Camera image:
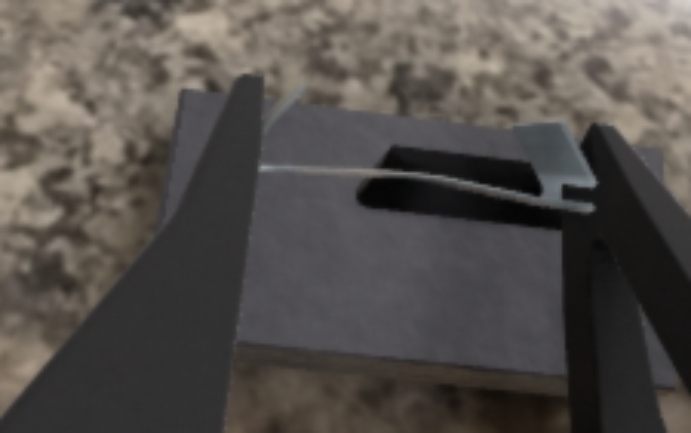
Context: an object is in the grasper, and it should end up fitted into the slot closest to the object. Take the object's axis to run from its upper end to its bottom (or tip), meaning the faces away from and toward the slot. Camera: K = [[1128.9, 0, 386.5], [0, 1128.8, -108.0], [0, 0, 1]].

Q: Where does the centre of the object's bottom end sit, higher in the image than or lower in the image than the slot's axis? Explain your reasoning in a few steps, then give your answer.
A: Bottom at (397, 147), slot at (484, 188)
Gap along the axis ≈ 40.0 mm
Pushed straight in, it lands at (359, 219)
Its miss has a component of 36.7 px down in the image
Scale that way ≈ 5.55 px/mm
Offset = 36.7 / 5.55 = 6.6 mm
Final answer: Lower

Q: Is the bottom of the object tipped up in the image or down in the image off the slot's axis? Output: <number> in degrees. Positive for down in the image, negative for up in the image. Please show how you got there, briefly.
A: Bottom at (397, 147)
20 mm back along its center line: (426, 146)
If it were straight, that would be at (423, 99)
The difference has a component of 45.3 px down in the image
At about 7.33 px/mm, that's 45.3 / 7.33 = 6.2 mm
Its upper end leans asin(6.2 / 20) = 18° that way, so its bottom points up in the image
Final answer: -18
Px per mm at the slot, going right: 5.3
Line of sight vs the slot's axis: 22°
